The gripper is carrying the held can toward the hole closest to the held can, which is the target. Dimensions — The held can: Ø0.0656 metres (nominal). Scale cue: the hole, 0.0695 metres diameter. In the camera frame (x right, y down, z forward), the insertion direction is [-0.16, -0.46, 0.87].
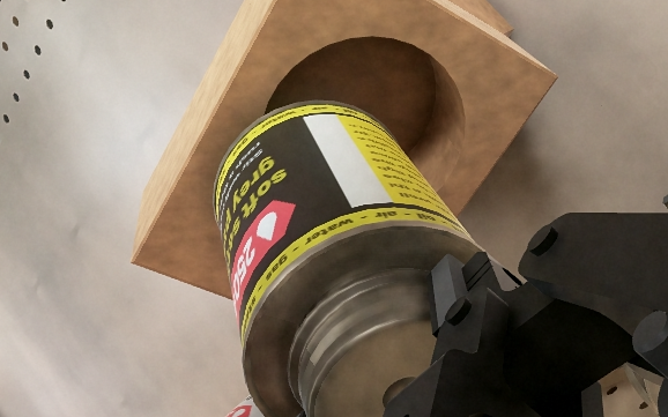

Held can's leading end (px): (312, 192)
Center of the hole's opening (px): (364, 138)
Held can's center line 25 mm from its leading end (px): (329, 230)
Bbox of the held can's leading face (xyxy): [212, 99, 406, 275]
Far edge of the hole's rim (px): (392, 221)
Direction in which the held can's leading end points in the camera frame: [-0.25, -0.44, 0.87]
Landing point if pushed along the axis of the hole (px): (310, 184)
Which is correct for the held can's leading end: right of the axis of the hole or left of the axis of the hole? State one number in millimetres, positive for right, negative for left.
-22.5
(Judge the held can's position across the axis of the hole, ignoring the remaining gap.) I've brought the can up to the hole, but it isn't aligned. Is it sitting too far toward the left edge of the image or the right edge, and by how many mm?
The left edge, 22.5 mm
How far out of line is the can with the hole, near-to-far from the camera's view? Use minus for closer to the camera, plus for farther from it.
+9.4 mm
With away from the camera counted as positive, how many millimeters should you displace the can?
-9.4 mm
